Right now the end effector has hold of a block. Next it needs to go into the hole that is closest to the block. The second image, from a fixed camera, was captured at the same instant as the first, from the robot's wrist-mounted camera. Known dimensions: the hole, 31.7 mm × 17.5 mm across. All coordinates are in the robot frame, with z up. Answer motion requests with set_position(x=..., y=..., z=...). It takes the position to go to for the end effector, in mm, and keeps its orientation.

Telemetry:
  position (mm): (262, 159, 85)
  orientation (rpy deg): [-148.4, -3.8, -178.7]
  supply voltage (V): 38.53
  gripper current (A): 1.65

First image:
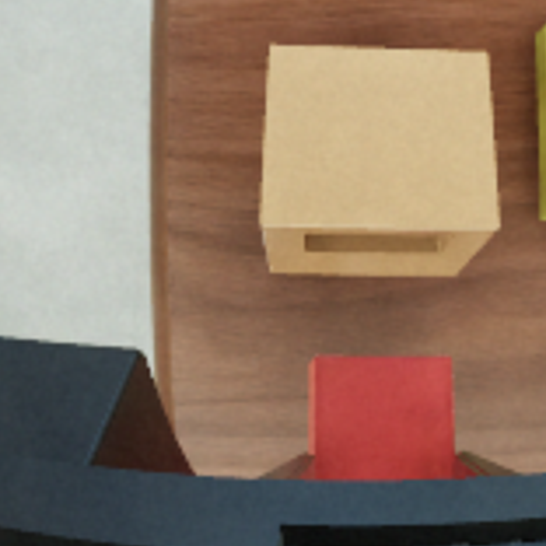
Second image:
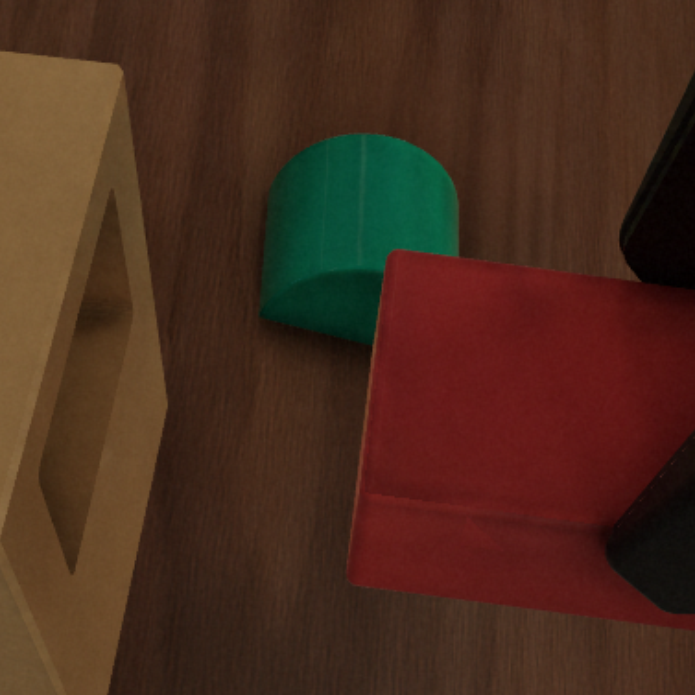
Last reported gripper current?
1.65 A

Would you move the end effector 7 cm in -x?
set_position(x=192, y=159, z=85)
